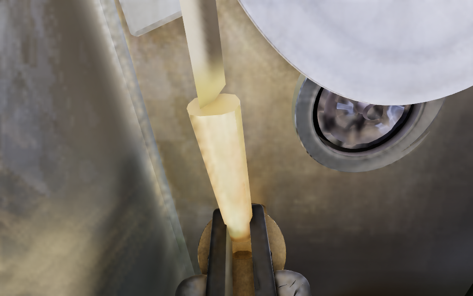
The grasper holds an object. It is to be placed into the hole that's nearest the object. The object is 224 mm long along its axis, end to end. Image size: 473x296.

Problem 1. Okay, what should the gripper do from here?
Shift the object 0.9 mm left and 3.4 mm closer to the camera. Then slide it straight in.
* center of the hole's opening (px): (241, 245)
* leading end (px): (240, 231)
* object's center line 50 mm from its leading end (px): (229, 162)
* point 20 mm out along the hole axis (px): (238, 228)
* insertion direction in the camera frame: [0.08, 0.72, 0.69]
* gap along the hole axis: 7.8 mm
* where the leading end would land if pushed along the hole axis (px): (241, 238)
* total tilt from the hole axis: 1°
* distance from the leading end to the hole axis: 3.6 mm
